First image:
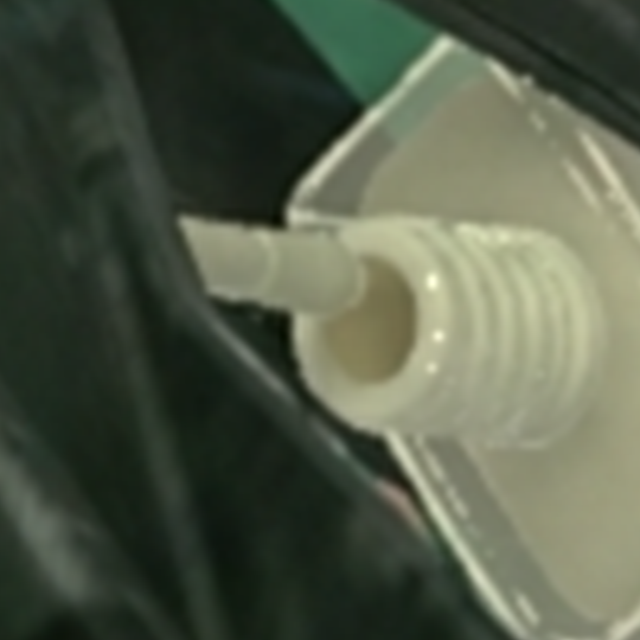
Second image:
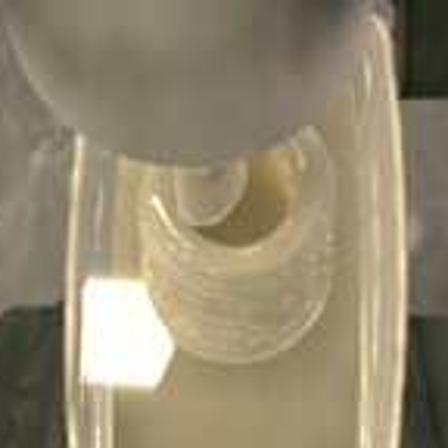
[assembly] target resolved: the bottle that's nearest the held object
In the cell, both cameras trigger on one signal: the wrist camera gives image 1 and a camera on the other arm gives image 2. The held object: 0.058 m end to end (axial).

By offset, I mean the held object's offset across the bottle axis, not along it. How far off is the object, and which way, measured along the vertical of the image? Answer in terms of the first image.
1.9 mm toward the top
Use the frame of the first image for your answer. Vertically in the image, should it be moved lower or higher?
Lower
